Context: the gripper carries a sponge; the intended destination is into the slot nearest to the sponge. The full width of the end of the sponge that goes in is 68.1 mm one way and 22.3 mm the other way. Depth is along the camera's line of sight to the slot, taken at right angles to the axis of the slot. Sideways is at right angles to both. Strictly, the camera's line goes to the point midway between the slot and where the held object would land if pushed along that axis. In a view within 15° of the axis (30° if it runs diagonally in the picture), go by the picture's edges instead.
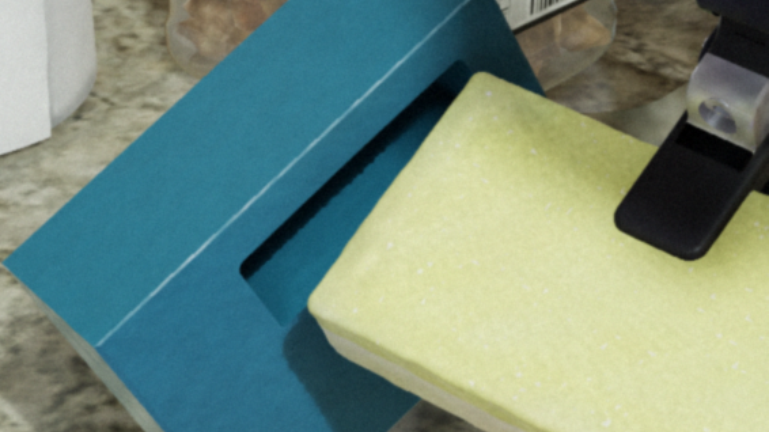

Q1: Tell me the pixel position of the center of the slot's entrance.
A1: (371, 192)
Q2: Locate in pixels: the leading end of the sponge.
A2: (402, 206)
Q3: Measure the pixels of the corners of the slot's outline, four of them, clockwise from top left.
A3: (235, 266), (461, 54), (499, 122), (281, 329)
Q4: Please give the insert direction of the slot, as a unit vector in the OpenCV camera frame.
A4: [-0.57, -0.42, 0.71]
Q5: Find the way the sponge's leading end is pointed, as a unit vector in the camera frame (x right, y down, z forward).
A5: [-0.77, -0.37, 0.52]
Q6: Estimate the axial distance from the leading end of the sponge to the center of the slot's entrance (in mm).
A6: 11
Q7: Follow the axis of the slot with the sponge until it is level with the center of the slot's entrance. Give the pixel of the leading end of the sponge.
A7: (371, 185)
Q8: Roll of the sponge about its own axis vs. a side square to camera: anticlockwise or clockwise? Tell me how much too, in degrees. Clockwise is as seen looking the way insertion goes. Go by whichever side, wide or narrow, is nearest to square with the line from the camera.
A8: 22.1 deg clockwise
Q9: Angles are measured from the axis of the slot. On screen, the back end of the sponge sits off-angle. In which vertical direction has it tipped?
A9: Up
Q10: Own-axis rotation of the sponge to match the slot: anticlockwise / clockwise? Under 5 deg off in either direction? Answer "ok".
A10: ok
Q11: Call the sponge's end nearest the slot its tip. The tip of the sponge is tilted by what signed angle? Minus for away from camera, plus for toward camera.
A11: +13.5°
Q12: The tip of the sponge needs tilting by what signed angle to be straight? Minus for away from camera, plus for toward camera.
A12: -13.5°
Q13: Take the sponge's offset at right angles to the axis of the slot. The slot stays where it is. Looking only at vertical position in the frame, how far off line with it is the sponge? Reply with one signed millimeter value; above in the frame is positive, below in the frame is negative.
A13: +1 mm
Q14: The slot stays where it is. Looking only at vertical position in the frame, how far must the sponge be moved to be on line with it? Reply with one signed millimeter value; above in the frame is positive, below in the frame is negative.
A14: -1 mm
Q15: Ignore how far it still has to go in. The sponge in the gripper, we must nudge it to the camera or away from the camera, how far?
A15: Away from the camera, 1 mm.
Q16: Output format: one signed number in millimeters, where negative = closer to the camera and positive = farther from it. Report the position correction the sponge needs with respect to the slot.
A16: 1
